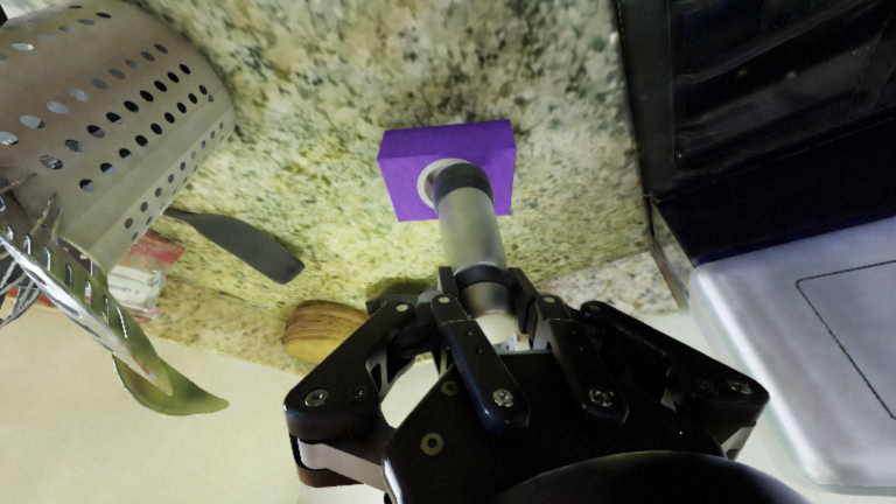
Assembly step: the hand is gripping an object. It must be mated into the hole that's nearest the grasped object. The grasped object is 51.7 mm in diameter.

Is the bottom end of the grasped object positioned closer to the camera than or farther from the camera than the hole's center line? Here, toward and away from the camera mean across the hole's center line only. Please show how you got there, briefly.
Leading end at (461, 190), hole at (451, 188)
Gap along the axis ≈ 29.5 mm
Pushed straight in, it lands at (460, 169)
Its miss has a component of 18.8 px closer to the camera
Scale that way ≈ 0.84 px/mm
Offset = 18.8 / 0.84 = 22.4 mm
=> closer
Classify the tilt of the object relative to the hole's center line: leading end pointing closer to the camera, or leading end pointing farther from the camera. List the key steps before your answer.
If it were straight, the object would be seen about 40° from end-on
It's seen about 30° from end-on
Its tail end leans 40 - 30 = 10° closer to the camera, so its leading end points farther from the camera
=> farther
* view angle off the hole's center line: 40 degrees
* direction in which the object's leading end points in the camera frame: [-0.06, -0.66, 0.75]
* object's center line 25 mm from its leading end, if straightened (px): (461, 210)
